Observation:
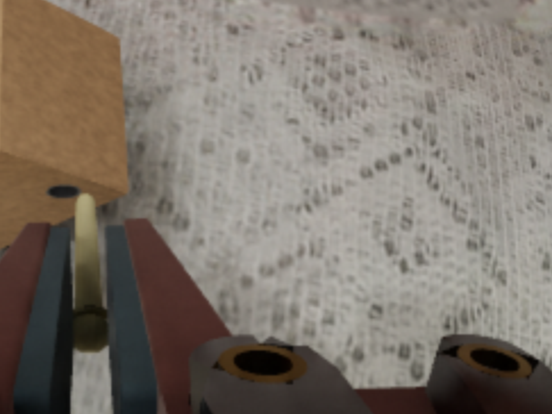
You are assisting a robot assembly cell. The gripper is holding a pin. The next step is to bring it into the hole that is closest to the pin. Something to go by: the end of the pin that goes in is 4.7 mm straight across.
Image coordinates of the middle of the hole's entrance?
(63, 191)
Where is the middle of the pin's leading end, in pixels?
(85, 197)
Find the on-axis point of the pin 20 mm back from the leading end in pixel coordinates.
(88, 296)
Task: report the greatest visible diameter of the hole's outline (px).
30 px
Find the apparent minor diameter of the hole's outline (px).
12 px
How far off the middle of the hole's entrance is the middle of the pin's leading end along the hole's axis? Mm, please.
4 mm
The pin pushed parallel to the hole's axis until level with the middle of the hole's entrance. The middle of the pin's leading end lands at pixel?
(84, 178)
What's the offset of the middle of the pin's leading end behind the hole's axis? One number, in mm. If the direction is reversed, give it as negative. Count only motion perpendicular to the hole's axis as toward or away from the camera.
-6
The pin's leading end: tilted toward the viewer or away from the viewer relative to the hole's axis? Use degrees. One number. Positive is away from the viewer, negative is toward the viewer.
8
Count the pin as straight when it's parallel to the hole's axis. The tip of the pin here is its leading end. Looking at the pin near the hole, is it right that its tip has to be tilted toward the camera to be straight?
Yes
